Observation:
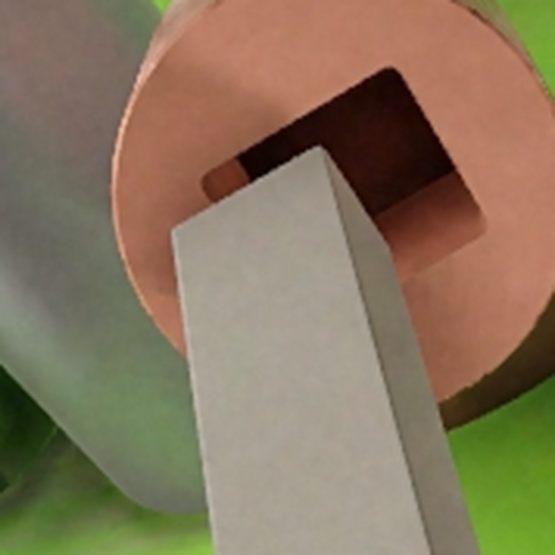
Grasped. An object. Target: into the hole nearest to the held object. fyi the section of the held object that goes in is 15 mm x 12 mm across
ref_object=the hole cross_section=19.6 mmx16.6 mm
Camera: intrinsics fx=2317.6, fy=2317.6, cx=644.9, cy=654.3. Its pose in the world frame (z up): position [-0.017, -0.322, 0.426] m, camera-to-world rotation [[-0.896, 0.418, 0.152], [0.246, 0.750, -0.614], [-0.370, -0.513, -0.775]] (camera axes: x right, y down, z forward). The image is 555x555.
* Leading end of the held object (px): (281, 239)
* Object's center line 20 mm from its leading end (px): (305, 350)
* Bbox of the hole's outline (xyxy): [195, 62, 493, 341]
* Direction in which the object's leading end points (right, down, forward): [-0.22, -0.58, 0.79]
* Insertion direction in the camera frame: [-0.13, -0.41, 0.90]
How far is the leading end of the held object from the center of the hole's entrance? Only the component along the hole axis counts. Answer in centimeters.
Unclear when looking along the axis: about 0 to 1.5 cm. A look from the side would settle it.
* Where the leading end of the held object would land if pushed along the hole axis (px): (281, 233)
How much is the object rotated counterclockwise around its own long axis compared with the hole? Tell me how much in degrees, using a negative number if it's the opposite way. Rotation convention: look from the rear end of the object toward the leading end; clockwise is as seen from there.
-0.2
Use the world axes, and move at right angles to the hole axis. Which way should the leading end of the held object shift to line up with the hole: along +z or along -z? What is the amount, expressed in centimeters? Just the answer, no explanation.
0.1 cm -z
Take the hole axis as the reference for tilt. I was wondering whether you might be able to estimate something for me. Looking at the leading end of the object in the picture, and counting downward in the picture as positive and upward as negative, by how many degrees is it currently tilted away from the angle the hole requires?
-12.0°
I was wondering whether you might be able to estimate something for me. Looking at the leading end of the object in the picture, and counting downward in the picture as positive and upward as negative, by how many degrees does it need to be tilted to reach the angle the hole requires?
+12.0°
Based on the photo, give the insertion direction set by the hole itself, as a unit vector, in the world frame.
[0.09, -0.89, -0.44]
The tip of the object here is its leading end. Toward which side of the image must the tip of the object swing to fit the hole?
Right
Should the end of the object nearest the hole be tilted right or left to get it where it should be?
right
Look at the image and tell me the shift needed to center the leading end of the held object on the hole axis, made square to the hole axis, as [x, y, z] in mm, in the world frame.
[-6.1, -0.3, -0.7]
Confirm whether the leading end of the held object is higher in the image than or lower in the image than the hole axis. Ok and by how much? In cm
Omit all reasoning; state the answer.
0.2 cm lower
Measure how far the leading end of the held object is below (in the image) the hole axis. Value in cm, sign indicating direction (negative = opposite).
0.2
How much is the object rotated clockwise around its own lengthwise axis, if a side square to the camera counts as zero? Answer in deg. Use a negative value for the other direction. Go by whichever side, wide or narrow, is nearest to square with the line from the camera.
-20.3
